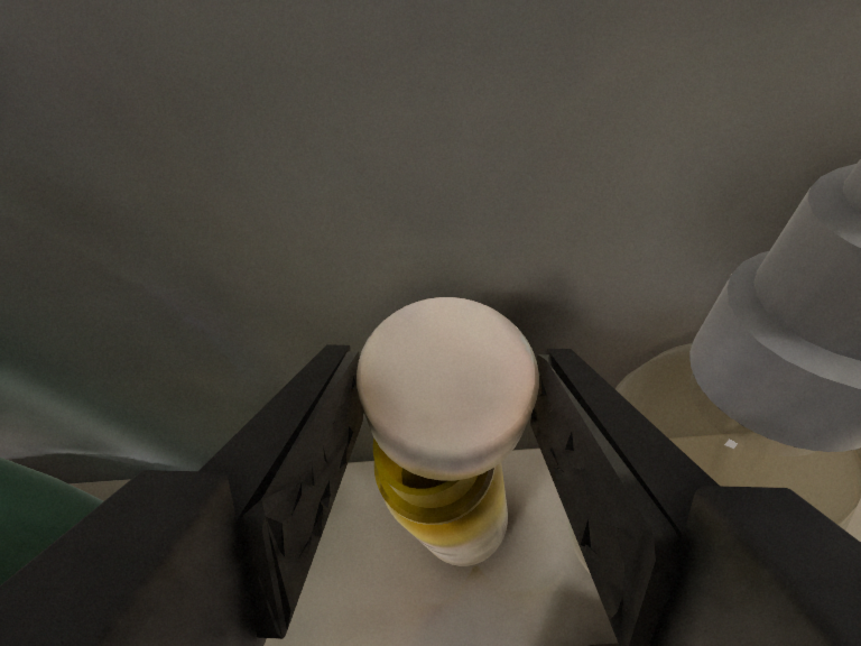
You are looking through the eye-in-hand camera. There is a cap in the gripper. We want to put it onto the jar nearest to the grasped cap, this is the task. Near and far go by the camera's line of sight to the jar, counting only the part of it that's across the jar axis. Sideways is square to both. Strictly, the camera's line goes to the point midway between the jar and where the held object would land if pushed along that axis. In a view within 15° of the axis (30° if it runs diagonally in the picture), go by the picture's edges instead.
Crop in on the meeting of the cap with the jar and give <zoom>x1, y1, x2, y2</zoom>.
<zoom>320, 270, 590, 540</zoom>
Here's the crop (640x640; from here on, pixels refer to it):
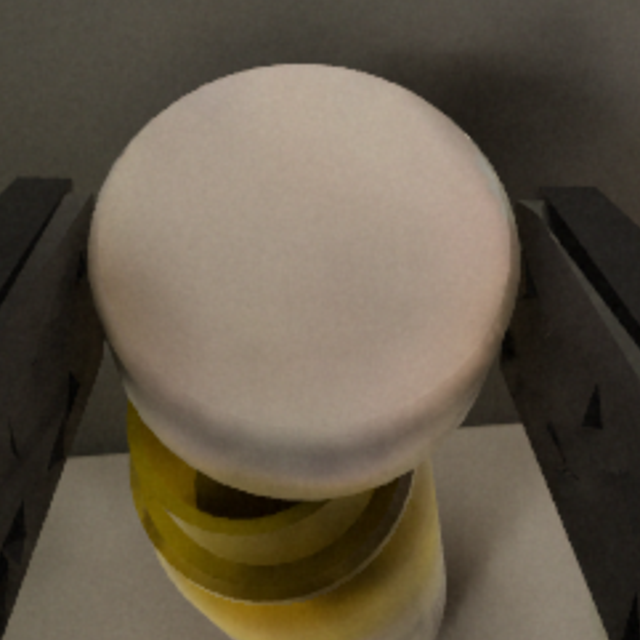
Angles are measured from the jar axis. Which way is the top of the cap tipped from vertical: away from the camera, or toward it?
toward
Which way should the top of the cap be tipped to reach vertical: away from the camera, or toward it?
away
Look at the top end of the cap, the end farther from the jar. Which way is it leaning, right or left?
Right
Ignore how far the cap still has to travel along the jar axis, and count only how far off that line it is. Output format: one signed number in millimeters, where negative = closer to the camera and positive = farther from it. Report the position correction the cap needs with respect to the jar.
3.2
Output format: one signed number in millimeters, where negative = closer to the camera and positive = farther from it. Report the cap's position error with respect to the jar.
-3.2
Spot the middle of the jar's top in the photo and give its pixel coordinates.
[248, 398]
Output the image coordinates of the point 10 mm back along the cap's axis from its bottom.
[301, 247]
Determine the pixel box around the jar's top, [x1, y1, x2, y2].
[126, 286, 376, 534]
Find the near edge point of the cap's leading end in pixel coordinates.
[379, 490]
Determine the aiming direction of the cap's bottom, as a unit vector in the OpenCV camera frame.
[0.02, 0.59, 0.81]
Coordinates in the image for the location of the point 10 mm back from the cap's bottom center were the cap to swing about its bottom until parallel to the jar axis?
[278, 239]
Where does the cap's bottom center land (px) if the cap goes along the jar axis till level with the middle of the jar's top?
[329, 395]
